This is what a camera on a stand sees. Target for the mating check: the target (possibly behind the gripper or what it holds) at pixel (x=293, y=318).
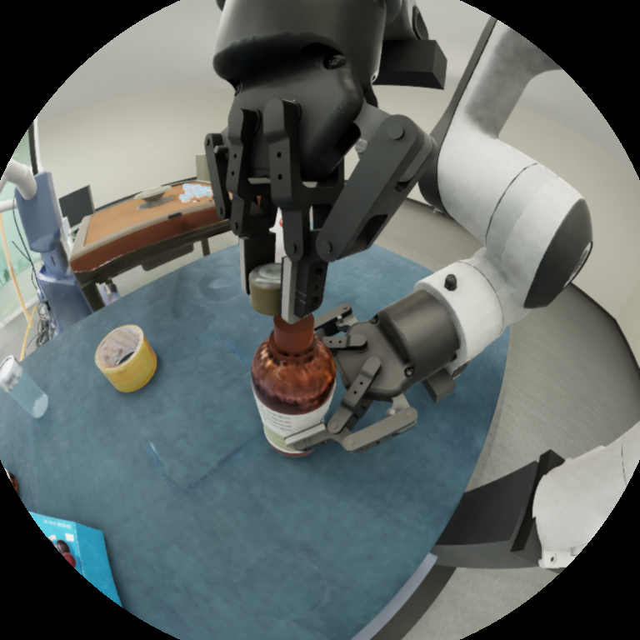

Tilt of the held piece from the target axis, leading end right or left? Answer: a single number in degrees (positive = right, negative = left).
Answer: 1
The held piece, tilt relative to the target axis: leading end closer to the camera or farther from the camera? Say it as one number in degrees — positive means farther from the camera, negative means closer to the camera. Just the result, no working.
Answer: -2
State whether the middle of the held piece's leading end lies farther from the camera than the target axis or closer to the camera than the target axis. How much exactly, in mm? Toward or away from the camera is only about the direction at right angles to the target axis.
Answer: farther, 6.0 mm
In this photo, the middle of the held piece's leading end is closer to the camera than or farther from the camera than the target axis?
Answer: farther
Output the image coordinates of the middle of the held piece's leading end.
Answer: (275, 299)
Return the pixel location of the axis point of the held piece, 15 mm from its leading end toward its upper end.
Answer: (274, 278)
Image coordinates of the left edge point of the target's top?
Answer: (273, 319)
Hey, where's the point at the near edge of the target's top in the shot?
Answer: (294, 333)
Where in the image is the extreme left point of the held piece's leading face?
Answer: (250, 300)
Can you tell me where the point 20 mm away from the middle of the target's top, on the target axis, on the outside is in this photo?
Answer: (294, 292)
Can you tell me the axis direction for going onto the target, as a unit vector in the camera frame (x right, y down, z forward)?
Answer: [-0.09, 0.74, 0.67]
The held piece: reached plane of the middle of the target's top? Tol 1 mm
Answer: no
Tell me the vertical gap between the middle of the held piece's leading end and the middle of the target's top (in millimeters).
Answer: 10.2 mm
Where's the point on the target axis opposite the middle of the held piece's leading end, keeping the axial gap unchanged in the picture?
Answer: (294, 305)
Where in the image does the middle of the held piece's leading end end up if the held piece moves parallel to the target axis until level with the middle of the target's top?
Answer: (276, 312)
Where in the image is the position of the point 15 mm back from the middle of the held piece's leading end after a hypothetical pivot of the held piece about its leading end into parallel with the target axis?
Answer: (275, 278)
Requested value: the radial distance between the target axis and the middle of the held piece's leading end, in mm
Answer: 12.4 mm
